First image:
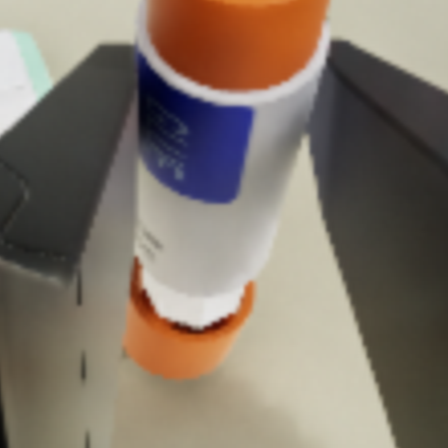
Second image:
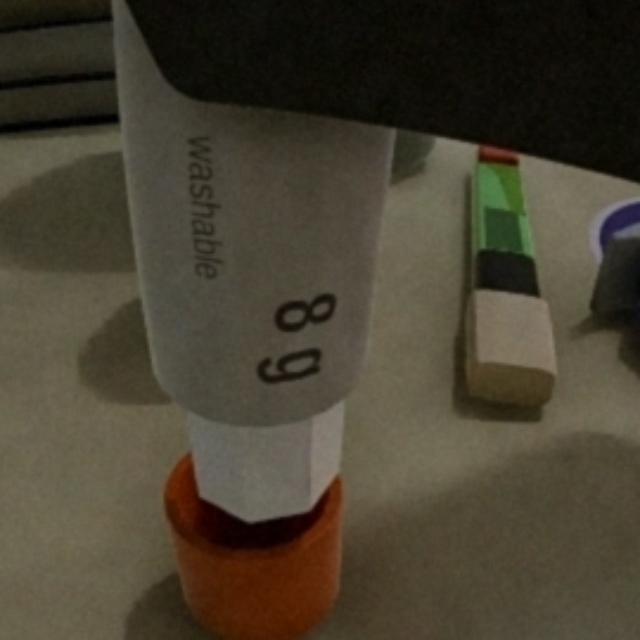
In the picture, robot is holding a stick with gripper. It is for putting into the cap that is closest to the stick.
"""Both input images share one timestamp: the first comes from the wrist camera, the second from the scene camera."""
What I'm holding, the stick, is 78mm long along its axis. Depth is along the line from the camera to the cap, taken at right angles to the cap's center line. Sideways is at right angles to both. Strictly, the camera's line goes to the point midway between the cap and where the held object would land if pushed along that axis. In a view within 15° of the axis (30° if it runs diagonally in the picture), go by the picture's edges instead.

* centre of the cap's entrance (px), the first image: (192, 284)
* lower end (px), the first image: (194, 279)
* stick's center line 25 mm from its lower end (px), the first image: (206, 206)
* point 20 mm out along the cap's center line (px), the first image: (214, 227)
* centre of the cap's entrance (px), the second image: (252, 489)
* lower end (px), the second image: (264, 460)
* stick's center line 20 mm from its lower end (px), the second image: (259, 319)
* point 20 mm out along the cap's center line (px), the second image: (243, 349)
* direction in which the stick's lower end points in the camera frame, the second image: [-0.13, 0.66, 0.74]
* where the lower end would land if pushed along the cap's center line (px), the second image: (266, 495)
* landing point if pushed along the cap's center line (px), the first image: (189, 294)

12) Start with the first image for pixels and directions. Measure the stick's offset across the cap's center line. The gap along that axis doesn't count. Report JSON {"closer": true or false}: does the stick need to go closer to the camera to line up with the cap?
{"closer": false}

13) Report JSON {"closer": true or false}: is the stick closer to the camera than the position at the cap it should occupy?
{"closer": true}

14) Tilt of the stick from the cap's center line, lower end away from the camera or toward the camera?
away

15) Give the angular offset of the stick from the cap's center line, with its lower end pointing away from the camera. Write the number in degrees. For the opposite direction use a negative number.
4

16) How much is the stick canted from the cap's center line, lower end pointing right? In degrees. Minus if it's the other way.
5

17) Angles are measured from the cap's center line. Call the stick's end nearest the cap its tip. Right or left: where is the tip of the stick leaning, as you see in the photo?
right

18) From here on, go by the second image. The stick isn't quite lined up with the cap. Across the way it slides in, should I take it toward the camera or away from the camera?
away
